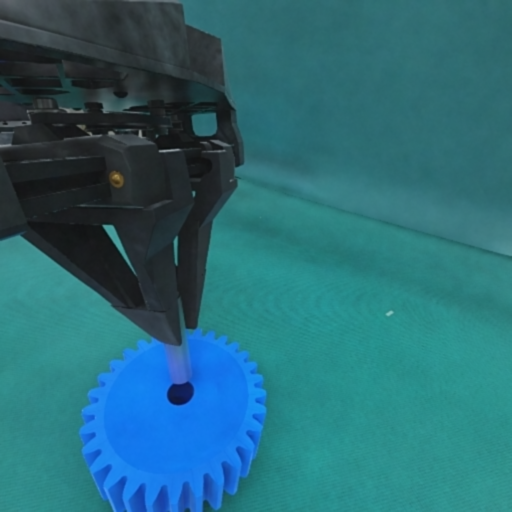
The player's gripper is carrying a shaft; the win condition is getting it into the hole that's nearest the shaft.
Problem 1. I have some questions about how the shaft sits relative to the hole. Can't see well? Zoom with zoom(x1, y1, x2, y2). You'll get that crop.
zoom(140, 320, 240, 420)
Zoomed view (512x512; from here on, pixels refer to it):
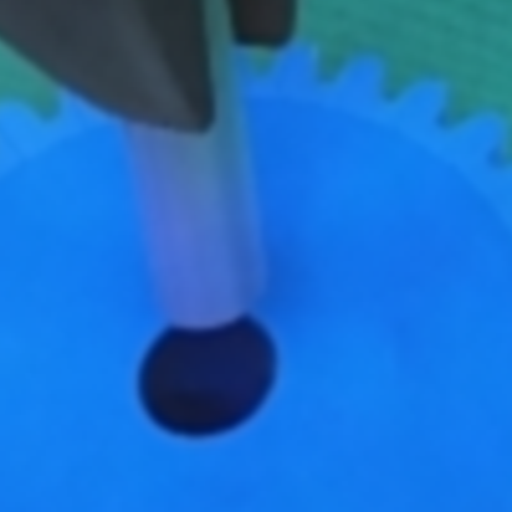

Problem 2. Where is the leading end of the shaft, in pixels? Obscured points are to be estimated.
[213, 287]

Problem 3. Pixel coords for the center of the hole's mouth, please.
[208, 370]

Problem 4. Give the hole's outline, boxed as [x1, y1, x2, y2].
[142, 313, 272, 433]

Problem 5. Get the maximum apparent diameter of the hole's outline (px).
137 px

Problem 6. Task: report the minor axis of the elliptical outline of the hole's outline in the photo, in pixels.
114 px

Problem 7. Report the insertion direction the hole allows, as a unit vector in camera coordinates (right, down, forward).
[-0.11, 0.85, 0.52]

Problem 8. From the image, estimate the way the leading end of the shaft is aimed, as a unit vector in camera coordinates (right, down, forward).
[0.02, 0.92, 0.40]

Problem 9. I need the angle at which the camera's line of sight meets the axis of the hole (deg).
32.3 degrees

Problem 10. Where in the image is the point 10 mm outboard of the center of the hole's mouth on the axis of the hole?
[205, 315]

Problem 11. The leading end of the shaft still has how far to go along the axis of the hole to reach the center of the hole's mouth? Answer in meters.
0.0059 m

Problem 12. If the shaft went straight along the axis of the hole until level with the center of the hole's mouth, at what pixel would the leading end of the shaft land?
[214, 319]

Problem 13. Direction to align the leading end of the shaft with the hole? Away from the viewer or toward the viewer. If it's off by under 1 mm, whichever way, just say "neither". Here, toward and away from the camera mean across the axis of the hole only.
Toward

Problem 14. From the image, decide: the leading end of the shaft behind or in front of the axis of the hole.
Behind

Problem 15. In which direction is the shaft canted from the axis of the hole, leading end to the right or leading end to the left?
Right

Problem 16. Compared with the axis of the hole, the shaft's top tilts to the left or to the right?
Left

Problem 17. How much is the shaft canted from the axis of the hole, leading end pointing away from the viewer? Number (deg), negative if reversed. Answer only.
-9.9

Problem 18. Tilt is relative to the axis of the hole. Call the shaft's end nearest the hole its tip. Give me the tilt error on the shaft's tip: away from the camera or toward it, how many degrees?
Toward the camera, 9.9°
